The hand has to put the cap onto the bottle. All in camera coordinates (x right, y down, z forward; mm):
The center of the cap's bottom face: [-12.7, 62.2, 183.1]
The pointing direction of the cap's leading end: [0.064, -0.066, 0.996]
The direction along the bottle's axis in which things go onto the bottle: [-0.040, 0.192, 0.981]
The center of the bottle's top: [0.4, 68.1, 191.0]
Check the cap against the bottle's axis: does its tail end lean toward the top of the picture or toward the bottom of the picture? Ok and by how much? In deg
down, 15°
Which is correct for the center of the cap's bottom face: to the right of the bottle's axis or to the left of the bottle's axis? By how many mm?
left, 13.4 mm
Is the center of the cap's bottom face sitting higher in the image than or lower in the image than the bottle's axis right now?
higher
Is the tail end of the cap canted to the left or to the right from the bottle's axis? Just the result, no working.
left
